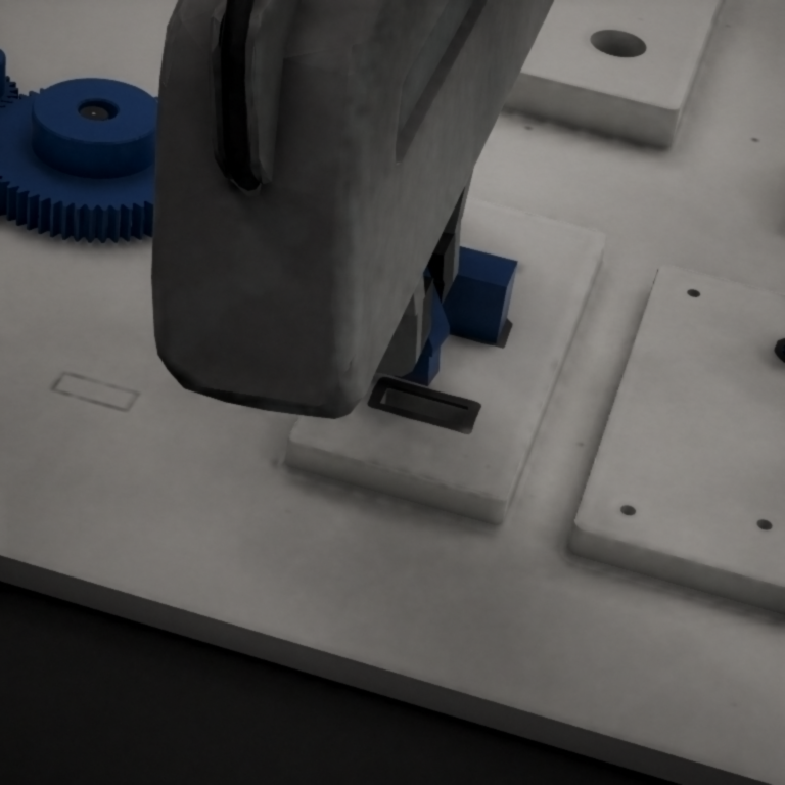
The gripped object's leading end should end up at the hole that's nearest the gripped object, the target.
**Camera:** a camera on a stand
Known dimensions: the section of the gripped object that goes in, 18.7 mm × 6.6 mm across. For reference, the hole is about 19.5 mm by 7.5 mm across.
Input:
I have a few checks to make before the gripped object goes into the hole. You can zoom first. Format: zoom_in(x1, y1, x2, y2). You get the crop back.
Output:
zoom_in(290, 270, 550, 530)
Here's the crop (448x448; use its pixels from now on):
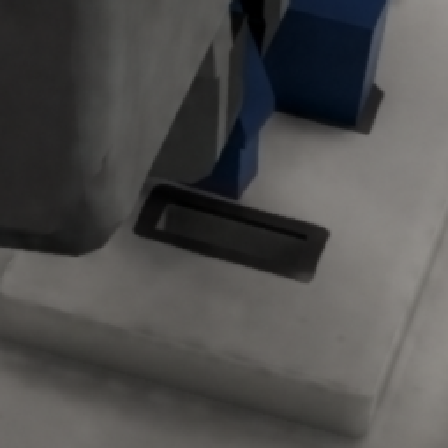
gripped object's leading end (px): (182, 168)
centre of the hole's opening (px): (231, 231)
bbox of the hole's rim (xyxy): [152, 196, 309, 267]
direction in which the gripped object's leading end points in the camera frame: [-0.03, 0.79, 0.61]
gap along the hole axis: 4 mm
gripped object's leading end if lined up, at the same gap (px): (235, 207)
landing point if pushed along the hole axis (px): (179, 192)

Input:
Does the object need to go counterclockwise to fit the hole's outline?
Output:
Yes

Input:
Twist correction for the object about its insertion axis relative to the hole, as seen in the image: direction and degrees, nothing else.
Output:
counterclockwise 8.1°

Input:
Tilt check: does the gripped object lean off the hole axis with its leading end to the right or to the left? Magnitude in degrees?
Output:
5.6° right

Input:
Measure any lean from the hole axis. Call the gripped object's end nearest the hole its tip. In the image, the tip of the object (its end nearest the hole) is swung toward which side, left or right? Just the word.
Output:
right

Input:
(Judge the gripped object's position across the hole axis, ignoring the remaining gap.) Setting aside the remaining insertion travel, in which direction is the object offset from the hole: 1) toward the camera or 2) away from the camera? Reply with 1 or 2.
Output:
2

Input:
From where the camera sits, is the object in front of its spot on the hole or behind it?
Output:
behind
